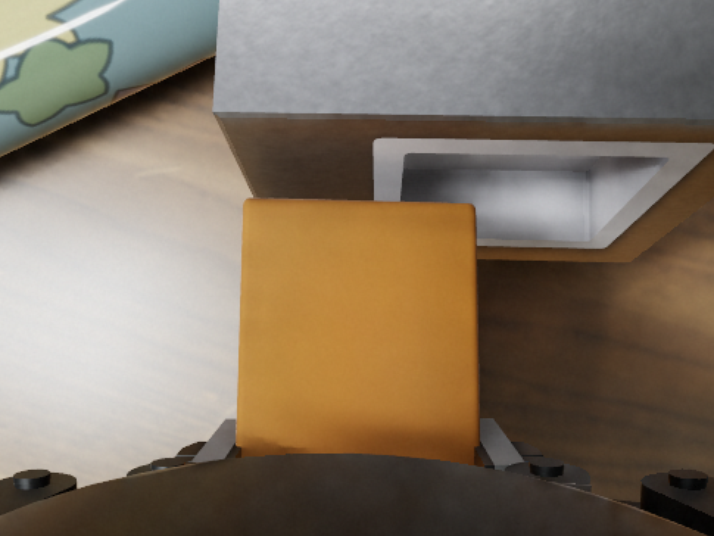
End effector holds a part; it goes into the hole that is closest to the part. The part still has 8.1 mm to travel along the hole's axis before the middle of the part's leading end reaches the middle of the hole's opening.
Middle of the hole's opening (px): (511, 203)
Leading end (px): (360, 237)
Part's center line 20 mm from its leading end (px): (357, 331)
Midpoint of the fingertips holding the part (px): (358, 476)
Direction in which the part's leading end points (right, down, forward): [0.04, -0.99, 0.16]
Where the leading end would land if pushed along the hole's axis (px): (361, 199)
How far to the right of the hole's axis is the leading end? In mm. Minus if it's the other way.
-31.1
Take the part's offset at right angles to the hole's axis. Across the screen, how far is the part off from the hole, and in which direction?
31.1 mm to the left
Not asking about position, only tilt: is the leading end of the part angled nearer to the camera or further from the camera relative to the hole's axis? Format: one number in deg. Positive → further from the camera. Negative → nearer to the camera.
1
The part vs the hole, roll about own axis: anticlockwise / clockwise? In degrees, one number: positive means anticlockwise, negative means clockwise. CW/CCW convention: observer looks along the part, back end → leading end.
-1
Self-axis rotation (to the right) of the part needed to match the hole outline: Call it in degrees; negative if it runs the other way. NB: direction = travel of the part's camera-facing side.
-1
